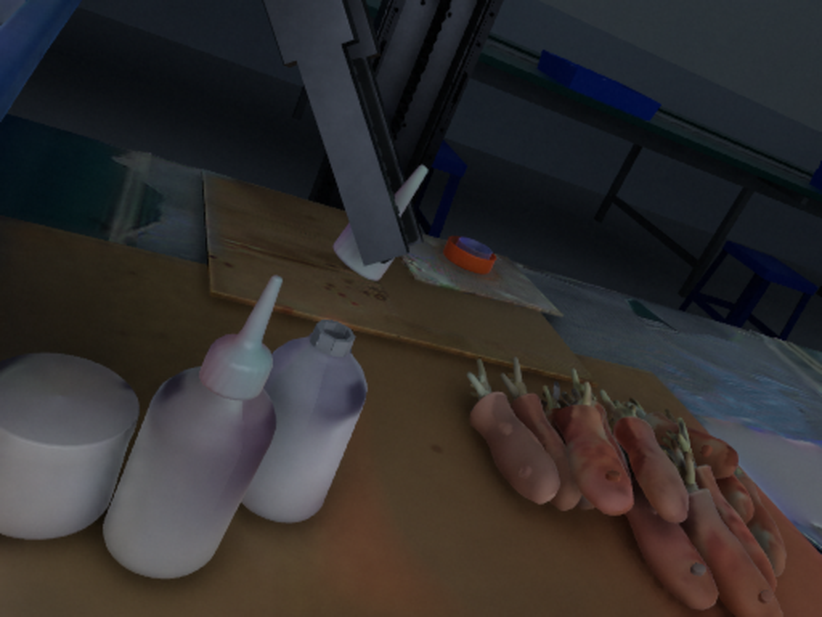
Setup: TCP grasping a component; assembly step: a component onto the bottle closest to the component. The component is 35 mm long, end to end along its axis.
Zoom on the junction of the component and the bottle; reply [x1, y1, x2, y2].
[230, 120, 510, 400]
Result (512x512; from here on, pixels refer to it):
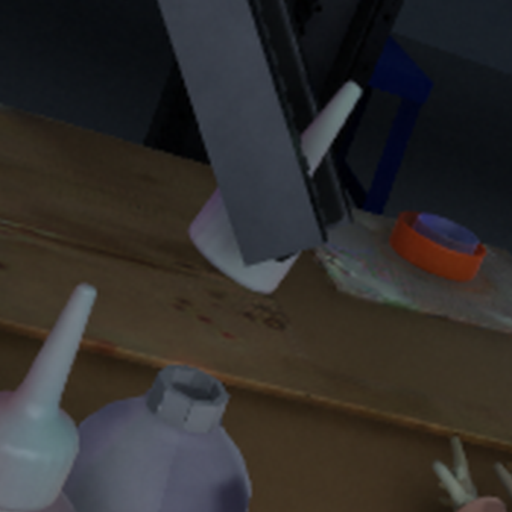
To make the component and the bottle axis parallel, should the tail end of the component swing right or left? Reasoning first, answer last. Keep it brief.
Leading end at [229, 261]
30 mm back along its center line: [338, 111]
If it were straight, that would be at [300, 88]
The difference has a component of 43.5 px right
At about 6.68 px/mm, that's 43.5 / 6.68 = 6.5 mm
Its tail end leans asin(6.5 / 30) = 13° that way, so its leading end points left
=> left
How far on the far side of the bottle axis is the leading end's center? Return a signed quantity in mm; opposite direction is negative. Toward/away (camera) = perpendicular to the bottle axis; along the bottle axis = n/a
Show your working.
Leading end at [229, 261], bottle at [194, 384]
Gap along the axis ≈ 24.5 mm
Pushed straight on, it lands at [177, 390]
Its miss has a component of 11.5 px closer to the camera
Scale that way ≈ 2.73 px/mm
Offset = 11.5 / 2.73 = 4.2 mm
=> -4.2
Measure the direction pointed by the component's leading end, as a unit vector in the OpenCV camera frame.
[-0.57, 0.72, 0.39]
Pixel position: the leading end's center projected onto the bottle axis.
[246, 258]
